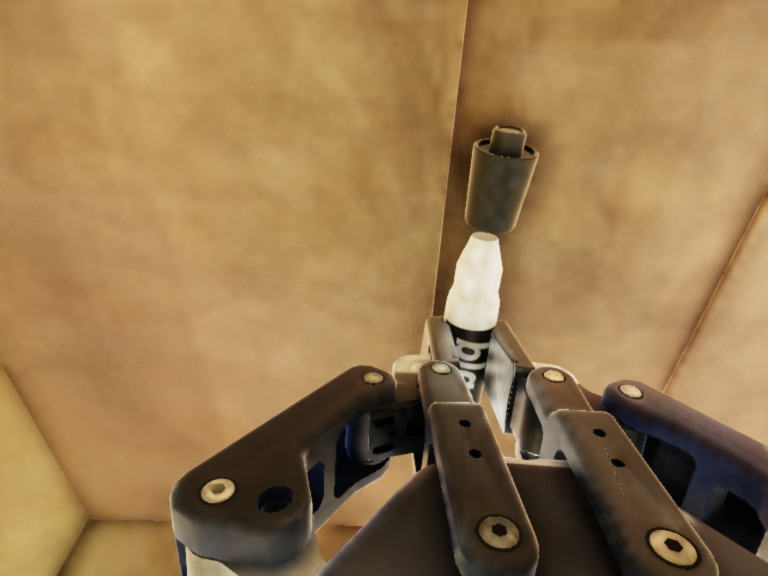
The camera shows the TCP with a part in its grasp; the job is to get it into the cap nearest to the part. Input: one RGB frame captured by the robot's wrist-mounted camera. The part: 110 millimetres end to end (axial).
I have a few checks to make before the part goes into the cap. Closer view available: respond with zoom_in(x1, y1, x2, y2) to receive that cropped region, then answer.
zoom_in(360, 130, 580, 350)
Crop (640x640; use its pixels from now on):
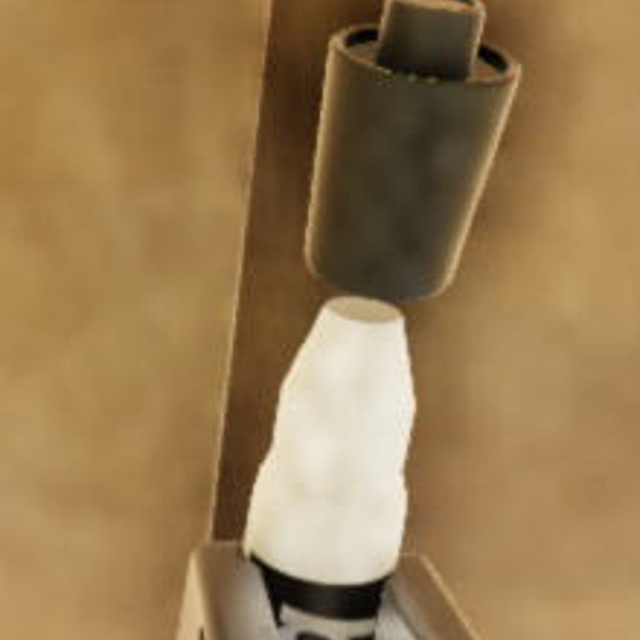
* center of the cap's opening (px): [377, 265]
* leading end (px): [363, 310]
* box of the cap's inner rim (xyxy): [307, 235, 447, 298]
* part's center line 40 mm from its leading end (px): [305, 629]
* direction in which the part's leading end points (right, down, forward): [0.08, -0.90, -0.44]
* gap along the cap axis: 4.2 mm
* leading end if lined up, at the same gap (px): [368, 301]
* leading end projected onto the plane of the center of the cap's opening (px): [371, 274]
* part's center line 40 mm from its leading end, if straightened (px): [298, 600]

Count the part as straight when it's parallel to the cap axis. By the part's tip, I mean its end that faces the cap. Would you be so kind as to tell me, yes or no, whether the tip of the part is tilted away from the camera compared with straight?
Yes

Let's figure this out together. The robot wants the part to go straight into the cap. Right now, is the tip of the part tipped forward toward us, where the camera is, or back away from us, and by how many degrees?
Back away from us, 8 degrees.

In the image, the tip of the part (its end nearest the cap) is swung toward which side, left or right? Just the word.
left

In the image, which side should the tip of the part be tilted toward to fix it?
Right

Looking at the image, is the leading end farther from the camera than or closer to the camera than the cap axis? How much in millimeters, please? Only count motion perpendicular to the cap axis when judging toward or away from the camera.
closer, 2.3 mm

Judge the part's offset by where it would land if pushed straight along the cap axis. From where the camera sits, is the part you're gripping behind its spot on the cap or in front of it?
In front
